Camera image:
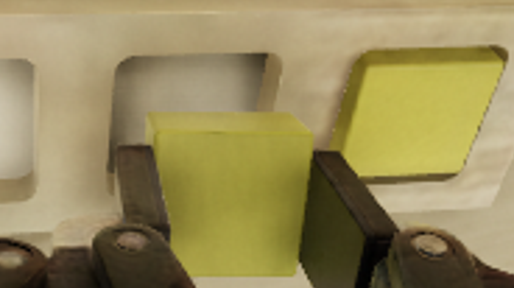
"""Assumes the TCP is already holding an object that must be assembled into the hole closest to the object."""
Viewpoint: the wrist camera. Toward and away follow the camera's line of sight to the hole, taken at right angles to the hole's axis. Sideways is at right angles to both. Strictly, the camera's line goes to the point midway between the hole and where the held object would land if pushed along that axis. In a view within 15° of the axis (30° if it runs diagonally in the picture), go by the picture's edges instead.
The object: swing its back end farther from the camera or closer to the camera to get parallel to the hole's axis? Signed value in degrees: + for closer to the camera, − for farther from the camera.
-19.2
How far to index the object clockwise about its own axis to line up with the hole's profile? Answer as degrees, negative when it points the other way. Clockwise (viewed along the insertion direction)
-0.3
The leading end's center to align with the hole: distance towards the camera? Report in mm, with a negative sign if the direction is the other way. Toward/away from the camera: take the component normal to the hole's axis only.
+8.4
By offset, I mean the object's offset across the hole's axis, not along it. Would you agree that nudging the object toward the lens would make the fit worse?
No
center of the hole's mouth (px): [190, 129]
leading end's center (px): [213, 180]
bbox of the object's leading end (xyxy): [139, 109, 292, 246]
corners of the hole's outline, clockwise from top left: [115, 56], [286, 52], [255, 191], [104, 198]
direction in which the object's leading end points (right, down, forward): [-0.05, -0.37, 0.93]
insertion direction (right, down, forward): [-0.14, -0.65, 0.75]
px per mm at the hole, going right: 4.7
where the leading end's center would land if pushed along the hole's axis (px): [203, 156]
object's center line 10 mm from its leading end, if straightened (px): [225, 210]
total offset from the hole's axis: 8.4 mm
